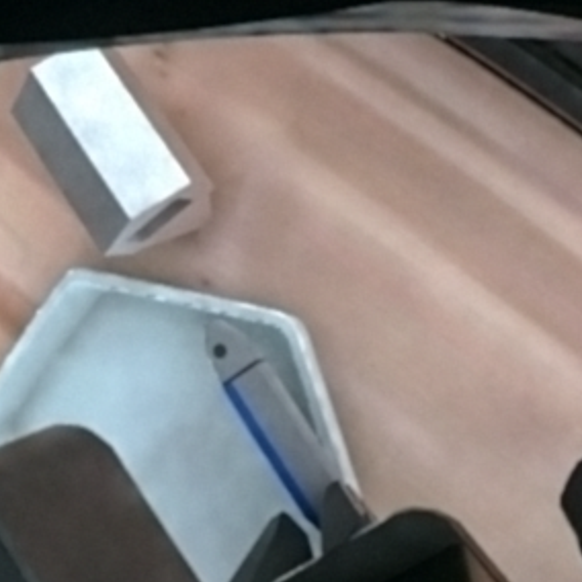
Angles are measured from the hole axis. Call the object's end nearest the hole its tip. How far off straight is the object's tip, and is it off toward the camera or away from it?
5°, away from the camera
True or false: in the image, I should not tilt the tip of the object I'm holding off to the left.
False
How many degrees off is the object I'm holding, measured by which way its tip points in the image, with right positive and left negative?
3°
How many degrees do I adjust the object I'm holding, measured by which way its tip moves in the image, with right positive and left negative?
-3°
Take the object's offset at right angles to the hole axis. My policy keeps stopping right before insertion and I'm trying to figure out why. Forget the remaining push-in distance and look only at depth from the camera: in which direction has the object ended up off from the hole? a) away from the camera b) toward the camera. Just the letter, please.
a
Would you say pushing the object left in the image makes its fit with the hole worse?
Yes
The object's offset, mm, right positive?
-3.8 mm
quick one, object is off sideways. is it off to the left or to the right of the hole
to the left
